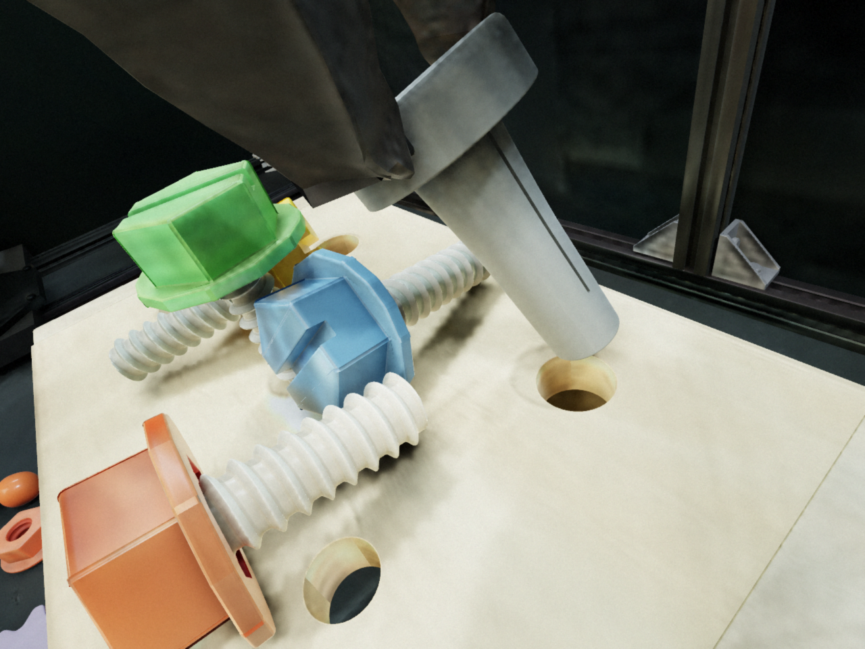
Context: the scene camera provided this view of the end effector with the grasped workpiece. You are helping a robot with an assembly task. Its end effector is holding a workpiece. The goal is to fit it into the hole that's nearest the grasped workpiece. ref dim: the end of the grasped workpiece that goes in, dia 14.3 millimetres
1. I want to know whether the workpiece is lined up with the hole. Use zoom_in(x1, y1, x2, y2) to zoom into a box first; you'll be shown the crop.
zoom_in(370, 30, 840, 500)
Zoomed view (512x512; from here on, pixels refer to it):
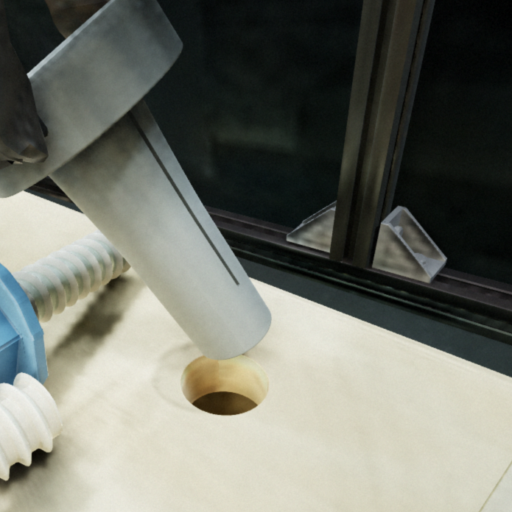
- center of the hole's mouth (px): (223, 381)
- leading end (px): (234, 331)
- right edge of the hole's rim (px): (269, 382)
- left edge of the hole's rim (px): (180, 380)
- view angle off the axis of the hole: 41.9 degrees
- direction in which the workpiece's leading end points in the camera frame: [0.62, 0.68, 0.40]
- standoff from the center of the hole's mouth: 0.007 m
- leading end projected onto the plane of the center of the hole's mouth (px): (234, 358)
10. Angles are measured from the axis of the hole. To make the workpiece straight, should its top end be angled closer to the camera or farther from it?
It should be angled closer to the camera.
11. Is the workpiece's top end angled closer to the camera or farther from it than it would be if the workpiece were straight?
It's angled farther from the camera.
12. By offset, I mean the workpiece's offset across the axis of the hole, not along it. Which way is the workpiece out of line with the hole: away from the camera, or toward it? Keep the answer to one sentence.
It is out of line away from the camera.
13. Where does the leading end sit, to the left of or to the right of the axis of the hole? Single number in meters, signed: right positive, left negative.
0.002
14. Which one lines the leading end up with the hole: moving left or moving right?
left
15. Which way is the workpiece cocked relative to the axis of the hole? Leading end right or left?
right
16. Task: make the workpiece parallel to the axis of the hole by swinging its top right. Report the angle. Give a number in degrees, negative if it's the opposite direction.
26.9
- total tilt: 26.9 degrees
